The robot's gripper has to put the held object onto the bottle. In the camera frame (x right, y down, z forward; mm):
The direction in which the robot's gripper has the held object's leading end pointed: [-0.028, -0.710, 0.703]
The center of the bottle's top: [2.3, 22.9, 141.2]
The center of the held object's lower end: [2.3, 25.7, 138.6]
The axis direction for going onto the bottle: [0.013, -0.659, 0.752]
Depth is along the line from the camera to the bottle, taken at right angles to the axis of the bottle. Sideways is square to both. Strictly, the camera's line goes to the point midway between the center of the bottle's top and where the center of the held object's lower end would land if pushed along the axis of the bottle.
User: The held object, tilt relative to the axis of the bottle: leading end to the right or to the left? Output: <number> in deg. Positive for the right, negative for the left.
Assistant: -2

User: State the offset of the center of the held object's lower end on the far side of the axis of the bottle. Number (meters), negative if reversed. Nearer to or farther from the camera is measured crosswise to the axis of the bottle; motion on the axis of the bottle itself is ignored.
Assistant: 0.0004

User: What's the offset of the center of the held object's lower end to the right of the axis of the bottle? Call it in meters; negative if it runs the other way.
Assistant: 0.0001

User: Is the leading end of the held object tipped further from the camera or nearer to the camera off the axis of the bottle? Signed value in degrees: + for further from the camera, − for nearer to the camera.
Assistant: -4
